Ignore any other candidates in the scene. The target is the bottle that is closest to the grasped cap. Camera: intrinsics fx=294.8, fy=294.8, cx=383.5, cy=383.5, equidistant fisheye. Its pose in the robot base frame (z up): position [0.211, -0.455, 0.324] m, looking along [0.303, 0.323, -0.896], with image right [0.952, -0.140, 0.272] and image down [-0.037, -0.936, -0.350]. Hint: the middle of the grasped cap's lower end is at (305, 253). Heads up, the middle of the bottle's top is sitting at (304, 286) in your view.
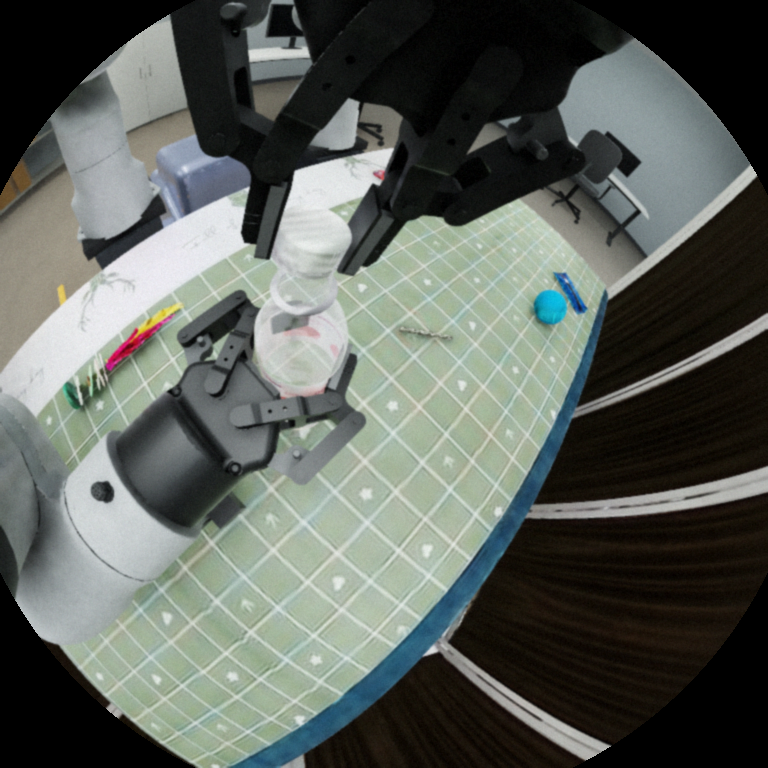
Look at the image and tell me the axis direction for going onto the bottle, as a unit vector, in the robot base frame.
[0.00, 0.00, -1.00]
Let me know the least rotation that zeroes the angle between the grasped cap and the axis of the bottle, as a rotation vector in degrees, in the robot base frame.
[1, -12, 0]
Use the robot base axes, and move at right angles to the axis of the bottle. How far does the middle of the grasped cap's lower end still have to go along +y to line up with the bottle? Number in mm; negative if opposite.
-3.0
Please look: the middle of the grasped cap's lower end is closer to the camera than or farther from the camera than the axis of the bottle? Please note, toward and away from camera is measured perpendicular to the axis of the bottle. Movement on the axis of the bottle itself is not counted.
Farther
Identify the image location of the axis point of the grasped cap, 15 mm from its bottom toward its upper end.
(316, 227)
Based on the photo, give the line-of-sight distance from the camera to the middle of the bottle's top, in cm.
14.6 cm
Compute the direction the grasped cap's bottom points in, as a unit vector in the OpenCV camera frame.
[-0.47, 0.36, 0.81]
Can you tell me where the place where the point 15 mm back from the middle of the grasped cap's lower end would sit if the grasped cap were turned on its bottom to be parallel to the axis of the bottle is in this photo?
(308, 227)
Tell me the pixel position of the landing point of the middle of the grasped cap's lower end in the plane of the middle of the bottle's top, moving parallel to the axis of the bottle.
(302, 281)
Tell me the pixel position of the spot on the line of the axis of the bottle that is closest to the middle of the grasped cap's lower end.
(306, 257)
